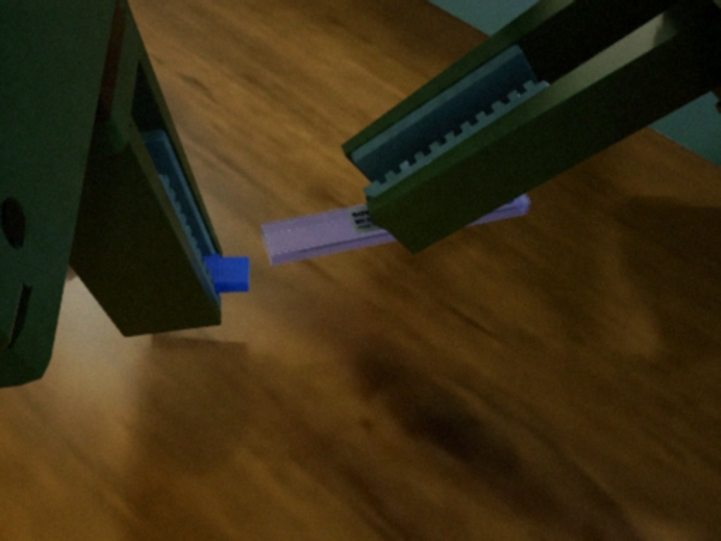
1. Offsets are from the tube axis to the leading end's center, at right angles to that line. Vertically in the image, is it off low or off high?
Low
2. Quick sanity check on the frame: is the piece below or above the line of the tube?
Below
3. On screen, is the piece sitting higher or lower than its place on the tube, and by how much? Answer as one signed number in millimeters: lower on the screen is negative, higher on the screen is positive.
-6 mm
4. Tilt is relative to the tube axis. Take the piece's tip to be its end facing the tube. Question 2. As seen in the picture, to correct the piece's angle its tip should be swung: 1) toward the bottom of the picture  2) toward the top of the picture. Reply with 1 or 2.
2
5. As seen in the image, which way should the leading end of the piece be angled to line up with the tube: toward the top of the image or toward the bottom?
top
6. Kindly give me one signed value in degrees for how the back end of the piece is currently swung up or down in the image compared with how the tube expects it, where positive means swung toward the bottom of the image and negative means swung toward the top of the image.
-10.4°
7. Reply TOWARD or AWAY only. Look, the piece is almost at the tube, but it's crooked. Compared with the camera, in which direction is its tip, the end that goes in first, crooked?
TOWARD
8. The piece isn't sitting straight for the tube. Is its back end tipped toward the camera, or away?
Away
